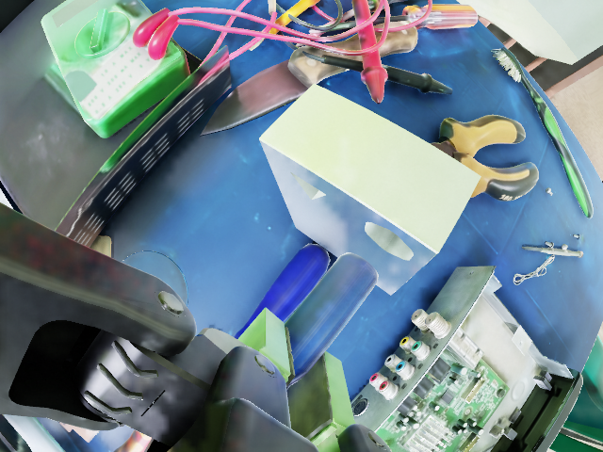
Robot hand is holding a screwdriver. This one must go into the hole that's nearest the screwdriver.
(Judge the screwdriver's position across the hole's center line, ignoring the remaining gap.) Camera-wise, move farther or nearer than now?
Nearer
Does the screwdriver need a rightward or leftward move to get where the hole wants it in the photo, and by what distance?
Rightward, 2.5 mm
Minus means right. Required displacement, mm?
-2.5 mm
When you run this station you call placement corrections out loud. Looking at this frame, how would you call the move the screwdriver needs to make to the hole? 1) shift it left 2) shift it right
2
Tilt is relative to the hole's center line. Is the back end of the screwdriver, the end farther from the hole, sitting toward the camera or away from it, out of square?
Toward the camera
